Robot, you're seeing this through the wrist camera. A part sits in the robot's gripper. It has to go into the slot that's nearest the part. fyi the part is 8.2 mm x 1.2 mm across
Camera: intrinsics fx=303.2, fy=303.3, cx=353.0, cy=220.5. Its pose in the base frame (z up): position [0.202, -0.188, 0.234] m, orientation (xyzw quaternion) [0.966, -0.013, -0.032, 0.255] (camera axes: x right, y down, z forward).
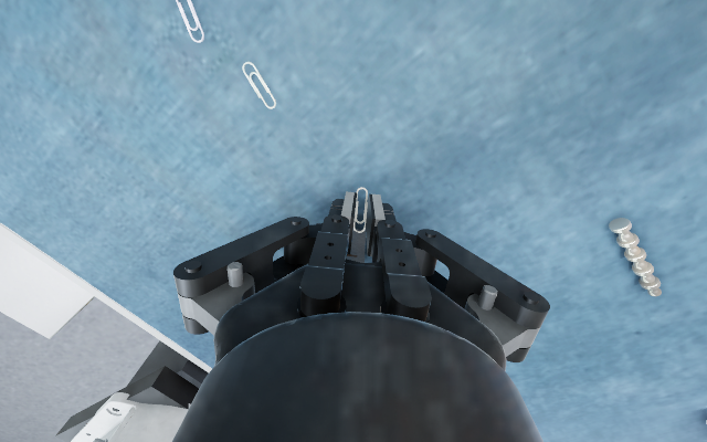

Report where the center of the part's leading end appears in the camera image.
(358, 232)
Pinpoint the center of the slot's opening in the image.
(350, 255)
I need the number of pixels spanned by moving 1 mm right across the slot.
1.5
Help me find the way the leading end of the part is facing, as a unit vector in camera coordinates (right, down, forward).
[-0.09, 0.98, 0.19]
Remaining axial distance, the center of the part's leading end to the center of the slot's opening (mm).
18 mm
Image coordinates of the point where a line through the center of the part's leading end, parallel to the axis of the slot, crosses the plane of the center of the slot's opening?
(354, 255)
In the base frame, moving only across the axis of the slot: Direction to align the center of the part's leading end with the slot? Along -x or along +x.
-x
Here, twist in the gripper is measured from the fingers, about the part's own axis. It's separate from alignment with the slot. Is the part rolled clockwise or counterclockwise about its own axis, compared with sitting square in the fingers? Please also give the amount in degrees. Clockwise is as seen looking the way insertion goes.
Hard to tell from this view: probably between 8° clockwise and 27° counterclockwise. I'd look again from closer, or from another side.
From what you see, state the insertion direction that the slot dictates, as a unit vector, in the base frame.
[-0.18, -0.98, 0.00]
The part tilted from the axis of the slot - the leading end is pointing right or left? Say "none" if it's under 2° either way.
Right
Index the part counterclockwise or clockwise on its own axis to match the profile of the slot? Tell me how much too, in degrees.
Can't tell exactly from this view: somewhere between 29° clockwise and 6° counterclockwise. I'd look again from closer, or from another side.
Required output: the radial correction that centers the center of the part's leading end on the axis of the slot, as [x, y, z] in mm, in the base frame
[-2.7, 0.5, 0.1]
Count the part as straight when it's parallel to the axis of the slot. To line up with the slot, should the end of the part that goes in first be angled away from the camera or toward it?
away
